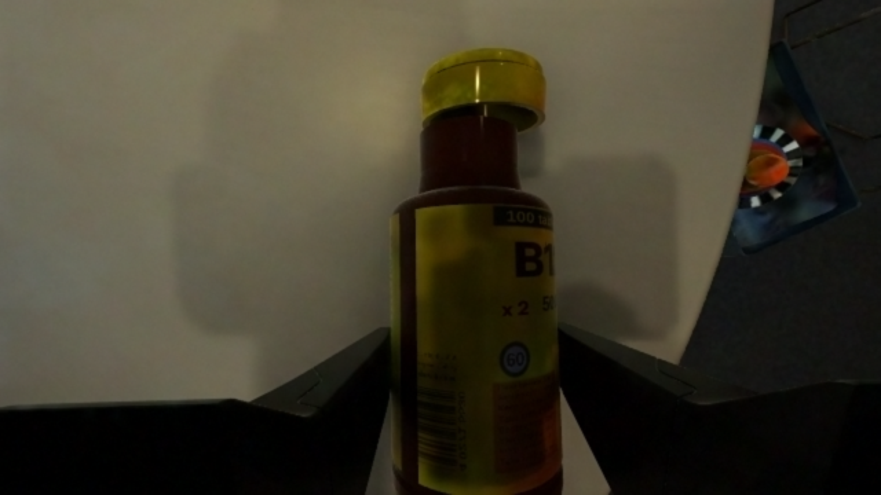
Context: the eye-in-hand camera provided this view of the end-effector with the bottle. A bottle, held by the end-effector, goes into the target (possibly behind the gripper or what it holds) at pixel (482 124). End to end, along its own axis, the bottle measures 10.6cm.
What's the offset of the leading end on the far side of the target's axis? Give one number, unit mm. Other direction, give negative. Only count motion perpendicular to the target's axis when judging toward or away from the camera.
-3.5
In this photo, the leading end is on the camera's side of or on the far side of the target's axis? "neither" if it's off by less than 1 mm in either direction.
camera's side
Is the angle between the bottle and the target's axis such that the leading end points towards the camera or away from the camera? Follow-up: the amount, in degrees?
6.5 degrees away
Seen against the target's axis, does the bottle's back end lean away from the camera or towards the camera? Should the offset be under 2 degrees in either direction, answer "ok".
towards
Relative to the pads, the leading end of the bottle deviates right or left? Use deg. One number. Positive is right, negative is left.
0.5
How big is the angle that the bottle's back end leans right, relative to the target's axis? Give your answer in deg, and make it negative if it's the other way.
0.3
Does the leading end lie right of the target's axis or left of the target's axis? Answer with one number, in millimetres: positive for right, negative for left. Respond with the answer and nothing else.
-4.8
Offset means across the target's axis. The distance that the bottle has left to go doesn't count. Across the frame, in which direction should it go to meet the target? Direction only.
right
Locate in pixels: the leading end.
[468, 137]
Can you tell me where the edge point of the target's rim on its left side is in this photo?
[429, 127]
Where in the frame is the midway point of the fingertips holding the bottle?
[468, 341]
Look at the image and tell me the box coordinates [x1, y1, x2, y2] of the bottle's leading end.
[419, 115, 517, 154]
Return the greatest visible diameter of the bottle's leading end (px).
99
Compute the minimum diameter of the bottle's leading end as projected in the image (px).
38
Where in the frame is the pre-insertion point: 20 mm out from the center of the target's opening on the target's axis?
[483, 185]
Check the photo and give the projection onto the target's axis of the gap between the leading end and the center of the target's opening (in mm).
5.0
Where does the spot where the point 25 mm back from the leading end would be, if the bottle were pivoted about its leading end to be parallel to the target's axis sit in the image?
[469, 215]
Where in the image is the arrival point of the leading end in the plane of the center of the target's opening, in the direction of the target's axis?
[467, 121]
